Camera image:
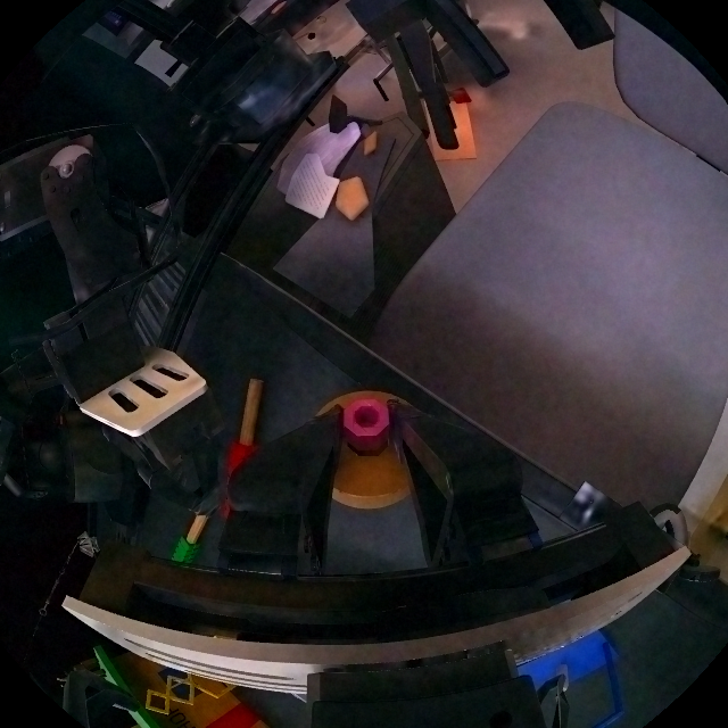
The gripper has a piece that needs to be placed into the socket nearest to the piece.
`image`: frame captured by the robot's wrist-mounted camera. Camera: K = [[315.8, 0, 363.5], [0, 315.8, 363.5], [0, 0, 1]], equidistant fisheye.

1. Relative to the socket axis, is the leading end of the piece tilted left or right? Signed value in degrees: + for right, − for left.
0
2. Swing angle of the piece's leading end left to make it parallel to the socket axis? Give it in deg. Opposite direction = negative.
0
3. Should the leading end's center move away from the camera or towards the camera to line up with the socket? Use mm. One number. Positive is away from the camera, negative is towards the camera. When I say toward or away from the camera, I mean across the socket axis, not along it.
1.8
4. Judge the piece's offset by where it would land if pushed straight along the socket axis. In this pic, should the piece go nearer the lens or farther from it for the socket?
Farther
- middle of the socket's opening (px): [368, 438]
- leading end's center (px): [366, 432]
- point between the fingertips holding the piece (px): [365, 409]
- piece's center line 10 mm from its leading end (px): [366, 420]
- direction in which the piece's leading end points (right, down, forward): [0.02, 0.71, 0.70]
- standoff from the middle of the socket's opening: 8.2 mm
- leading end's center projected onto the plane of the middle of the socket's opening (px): [367, 441]
